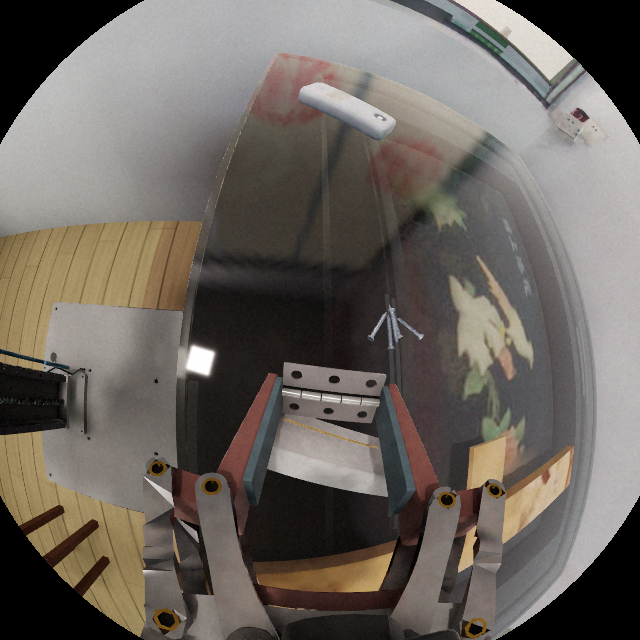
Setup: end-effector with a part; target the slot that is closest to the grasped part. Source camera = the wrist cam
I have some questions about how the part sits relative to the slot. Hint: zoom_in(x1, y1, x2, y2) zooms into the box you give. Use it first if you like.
zoom_in(210, 320, 390, 500)
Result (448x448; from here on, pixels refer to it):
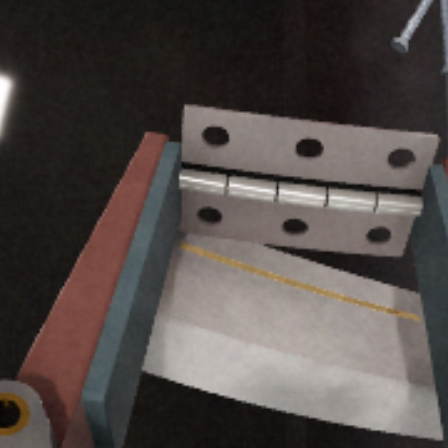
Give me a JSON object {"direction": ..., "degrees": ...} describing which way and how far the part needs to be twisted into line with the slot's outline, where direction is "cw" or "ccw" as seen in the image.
{"direction": "ccw", "degrees": 3}
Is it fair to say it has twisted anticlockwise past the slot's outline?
No
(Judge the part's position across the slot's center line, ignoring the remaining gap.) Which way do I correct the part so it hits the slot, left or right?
right
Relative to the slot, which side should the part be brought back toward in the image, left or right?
Right
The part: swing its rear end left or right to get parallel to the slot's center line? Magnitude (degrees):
right, 13°
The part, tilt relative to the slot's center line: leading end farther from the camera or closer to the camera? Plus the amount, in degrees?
farther, 16°
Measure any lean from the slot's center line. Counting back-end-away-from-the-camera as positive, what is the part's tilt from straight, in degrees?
-16 degrees
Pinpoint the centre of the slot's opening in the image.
(306, 287)
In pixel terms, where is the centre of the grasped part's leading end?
(291, 245)
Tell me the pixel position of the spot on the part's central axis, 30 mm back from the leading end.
(311, 135)
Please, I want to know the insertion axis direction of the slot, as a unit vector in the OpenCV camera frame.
[-0.41, 0.89, 0.21]
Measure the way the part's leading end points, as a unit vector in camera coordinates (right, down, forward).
[-0.11, 0.91, 0.39]
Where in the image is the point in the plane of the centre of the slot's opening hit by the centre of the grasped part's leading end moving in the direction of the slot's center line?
(274, 274)
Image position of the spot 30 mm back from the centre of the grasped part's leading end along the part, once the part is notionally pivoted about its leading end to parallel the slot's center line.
(355, 132)
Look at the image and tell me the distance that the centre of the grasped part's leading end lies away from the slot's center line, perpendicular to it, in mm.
7.9 mm
